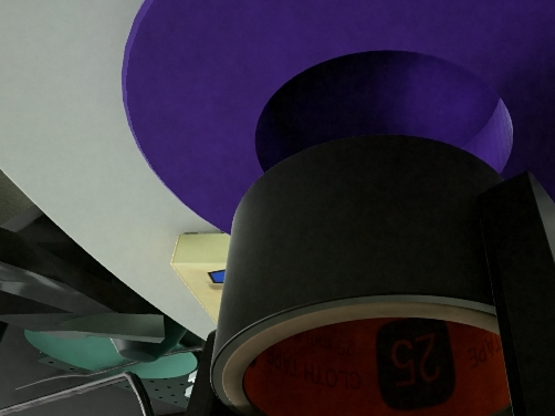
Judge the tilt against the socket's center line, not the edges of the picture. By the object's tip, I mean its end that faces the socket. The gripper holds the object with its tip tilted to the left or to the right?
The tip is tilted to the left.
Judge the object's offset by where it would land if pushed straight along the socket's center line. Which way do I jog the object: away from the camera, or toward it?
away
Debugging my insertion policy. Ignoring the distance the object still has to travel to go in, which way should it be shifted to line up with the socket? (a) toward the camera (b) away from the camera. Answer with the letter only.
b
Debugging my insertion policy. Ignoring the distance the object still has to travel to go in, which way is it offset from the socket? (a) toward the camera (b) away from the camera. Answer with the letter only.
a
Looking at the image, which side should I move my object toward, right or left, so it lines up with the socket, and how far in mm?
Right, 1.1 mm
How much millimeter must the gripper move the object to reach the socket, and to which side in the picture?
1.1 mm to the right
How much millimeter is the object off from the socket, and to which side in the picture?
1.1 mm to the left
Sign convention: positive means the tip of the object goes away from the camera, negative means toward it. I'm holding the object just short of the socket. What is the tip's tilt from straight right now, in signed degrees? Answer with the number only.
6.7
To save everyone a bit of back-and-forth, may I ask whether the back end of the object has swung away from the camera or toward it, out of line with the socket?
Toward
